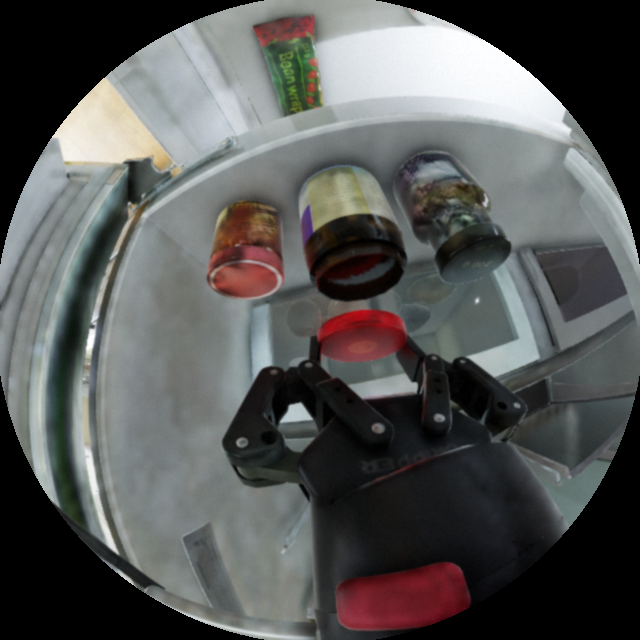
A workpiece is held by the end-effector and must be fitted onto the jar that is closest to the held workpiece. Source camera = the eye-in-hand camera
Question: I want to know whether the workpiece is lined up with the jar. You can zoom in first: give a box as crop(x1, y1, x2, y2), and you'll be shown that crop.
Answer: crop(280, 240, 430, 390)
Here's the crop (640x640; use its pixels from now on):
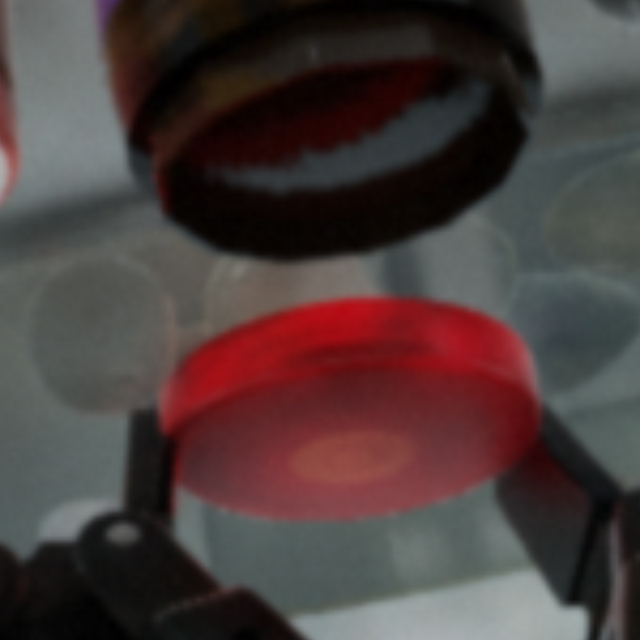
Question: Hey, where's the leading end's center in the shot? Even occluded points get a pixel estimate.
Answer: (347, 399)
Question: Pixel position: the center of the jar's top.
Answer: (348, 177)
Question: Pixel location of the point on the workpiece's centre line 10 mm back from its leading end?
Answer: (353, 452)
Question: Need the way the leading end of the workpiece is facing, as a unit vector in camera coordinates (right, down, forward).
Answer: [-0.01, -0.86, 0.51]
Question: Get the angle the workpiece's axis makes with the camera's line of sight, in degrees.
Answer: 63°
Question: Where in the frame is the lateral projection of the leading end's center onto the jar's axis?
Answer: (382, 324)
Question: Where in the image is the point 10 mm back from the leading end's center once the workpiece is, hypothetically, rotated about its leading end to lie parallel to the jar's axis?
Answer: (357, 455)
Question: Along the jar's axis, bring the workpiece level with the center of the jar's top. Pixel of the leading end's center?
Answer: (323, 274)
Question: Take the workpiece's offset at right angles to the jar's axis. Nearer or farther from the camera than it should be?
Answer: farther
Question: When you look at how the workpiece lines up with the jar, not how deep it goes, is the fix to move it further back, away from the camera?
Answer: No
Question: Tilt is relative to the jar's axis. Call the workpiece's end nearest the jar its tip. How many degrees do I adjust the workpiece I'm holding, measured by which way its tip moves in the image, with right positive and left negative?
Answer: -3°
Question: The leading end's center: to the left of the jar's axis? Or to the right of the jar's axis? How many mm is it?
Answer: left, 7.4 mm
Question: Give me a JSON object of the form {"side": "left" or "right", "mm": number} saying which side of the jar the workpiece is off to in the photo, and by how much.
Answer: {"side": "left", "mm": 7.4}
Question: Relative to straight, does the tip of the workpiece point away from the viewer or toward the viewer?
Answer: away
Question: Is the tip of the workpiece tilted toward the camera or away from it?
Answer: away
